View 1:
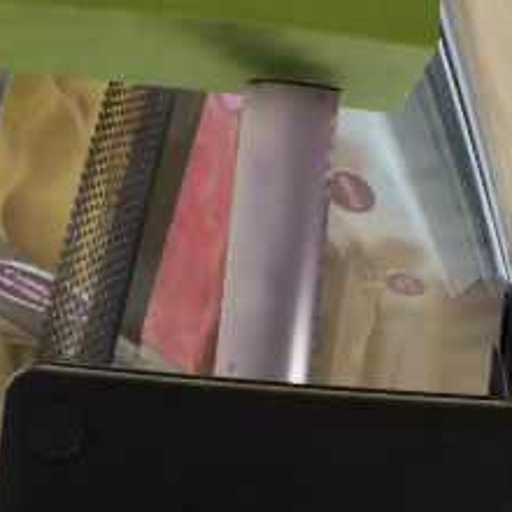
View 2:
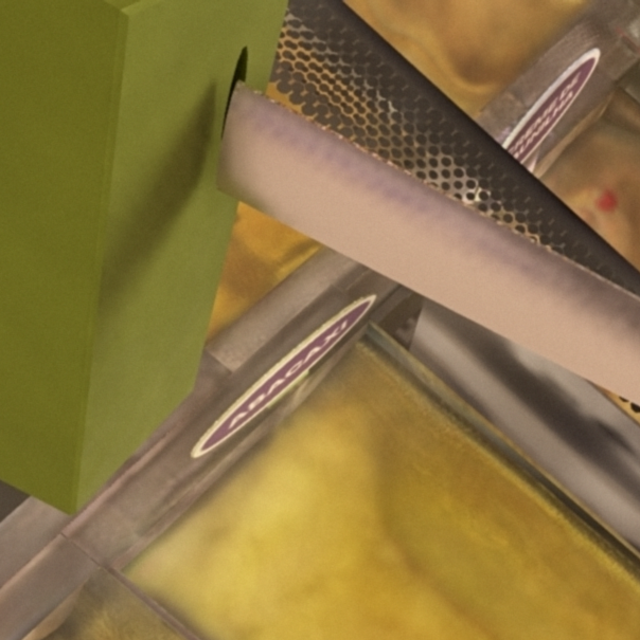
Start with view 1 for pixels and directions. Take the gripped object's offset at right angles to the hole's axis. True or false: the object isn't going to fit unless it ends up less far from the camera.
False
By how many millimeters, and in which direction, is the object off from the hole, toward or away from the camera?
5 mm toward the camera
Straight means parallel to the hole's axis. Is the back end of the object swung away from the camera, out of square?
Yes
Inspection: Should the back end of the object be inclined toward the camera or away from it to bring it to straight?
The back end should be inclined 5° toward the camera.
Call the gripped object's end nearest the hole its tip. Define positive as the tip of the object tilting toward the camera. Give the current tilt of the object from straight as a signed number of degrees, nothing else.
5
